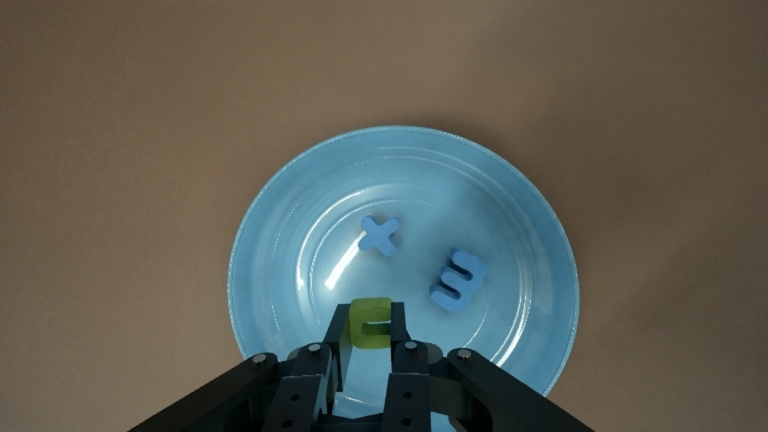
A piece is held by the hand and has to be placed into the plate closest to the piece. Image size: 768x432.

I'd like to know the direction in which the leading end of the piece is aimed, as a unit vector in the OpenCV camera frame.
[0.04, -0.16, 0.99]

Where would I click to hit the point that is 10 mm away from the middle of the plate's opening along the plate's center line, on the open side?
(392, 314)

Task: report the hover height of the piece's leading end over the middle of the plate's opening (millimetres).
15 mm

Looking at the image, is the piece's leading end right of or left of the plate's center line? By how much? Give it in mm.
left, 10 mm

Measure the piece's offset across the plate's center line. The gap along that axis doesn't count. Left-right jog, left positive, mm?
-10 mm

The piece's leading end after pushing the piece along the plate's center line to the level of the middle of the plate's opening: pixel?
(376, 305)

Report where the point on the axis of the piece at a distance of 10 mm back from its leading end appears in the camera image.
(371, 326)

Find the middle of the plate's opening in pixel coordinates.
(393, 306)

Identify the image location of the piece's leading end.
(372, 317)

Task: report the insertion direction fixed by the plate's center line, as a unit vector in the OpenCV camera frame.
[0.10, -0.15, 0.98]

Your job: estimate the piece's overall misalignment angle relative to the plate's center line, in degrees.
3 degrees
